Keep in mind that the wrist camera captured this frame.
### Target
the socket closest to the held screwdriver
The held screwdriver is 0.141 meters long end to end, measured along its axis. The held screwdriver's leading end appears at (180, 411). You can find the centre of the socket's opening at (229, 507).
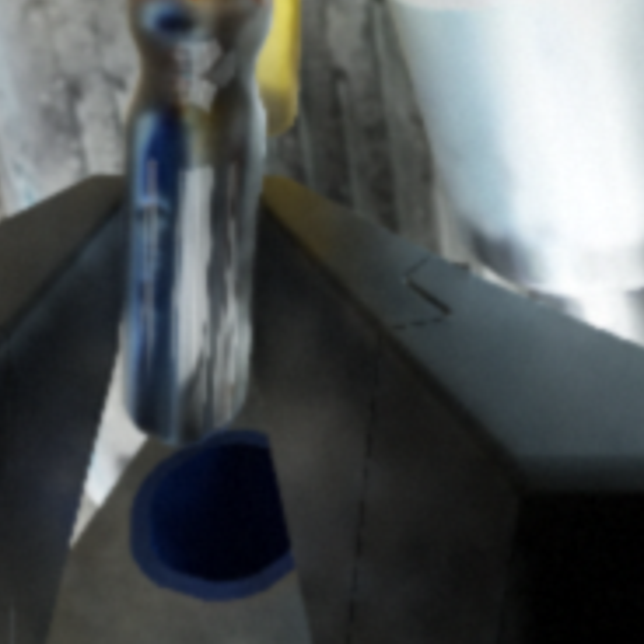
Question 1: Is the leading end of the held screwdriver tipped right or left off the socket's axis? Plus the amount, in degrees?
Left, 9°

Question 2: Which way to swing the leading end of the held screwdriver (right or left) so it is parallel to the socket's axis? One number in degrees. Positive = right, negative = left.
9
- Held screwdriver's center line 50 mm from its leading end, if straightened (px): (117, 8)
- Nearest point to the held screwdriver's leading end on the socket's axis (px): (216, 417)
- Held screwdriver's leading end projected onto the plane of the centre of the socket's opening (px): (194, 500)

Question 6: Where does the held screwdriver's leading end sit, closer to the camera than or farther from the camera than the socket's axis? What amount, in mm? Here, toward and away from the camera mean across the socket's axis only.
Farther, 2 mm

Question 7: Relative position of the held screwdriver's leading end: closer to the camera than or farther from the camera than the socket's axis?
Farther
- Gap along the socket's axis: 13 mm

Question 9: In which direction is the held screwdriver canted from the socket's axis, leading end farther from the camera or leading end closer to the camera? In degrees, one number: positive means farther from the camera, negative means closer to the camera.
8
